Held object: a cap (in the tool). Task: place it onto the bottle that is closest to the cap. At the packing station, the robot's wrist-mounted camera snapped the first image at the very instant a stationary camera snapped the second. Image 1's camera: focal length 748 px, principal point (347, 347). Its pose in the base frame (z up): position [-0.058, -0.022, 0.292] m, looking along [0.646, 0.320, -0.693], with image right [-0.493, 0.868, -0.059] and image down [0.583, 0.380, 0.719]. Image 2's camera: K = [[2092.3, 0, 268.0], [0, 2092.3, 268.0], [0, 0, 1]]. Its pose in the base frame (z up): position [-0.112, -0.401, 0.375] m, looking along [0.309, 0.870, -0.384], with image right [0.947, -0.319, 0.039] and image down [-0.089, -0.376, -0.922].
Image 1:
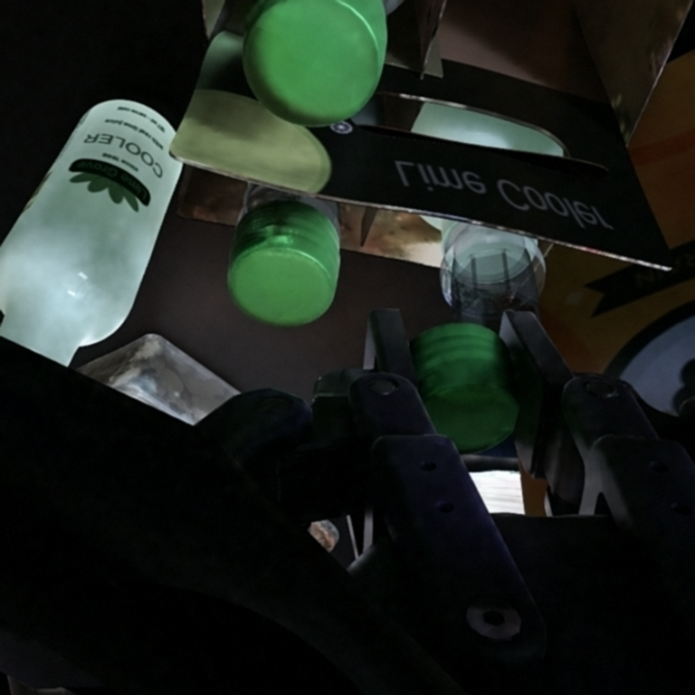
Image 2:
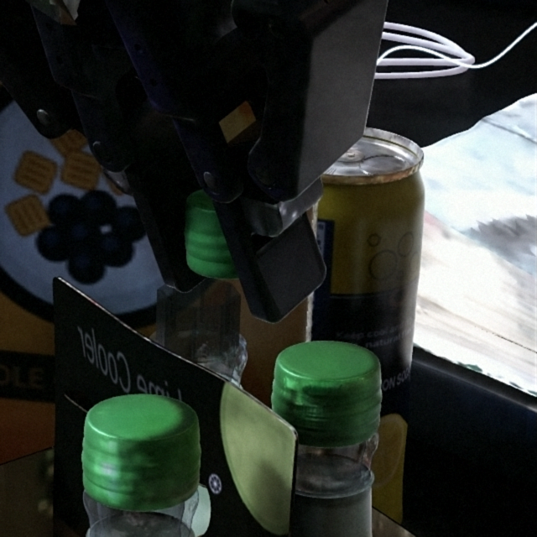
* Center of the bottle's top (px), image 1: (497, 322)
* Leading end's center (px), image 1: (452, 361)
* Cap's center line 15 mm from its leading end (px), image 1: (461, 413)
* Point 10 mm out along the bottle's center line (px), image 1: (501, 353)
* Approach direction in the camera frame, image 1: [0.06, -0.72, 0.69]
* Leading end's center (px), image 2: (238, 263)
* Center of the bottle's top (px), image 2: (198, 292)
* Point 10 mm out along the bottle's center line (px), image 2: (199, 255)
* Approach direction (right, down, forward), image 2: [-0.04, 0.92, 0.38]
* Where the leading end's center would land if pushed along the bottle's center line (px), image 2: (237, 301)
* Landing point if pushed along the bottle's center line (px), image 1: (450, 329)

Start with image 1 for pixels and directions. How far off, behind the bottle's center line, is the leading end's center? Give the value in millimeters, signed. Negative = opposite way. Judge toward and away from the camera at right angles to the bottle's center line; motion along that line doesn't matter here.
1

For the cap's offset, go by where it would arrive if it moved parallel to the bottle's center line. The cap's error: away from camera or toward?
Away from the camera.

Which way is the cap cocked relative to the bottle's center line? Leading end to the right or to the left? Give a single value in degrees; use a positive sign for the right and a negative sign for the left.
-5

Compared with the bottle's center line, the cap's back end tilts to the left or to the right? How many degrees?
Right, 5°

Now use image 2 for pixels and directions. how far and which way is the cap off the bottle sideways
10 mm right
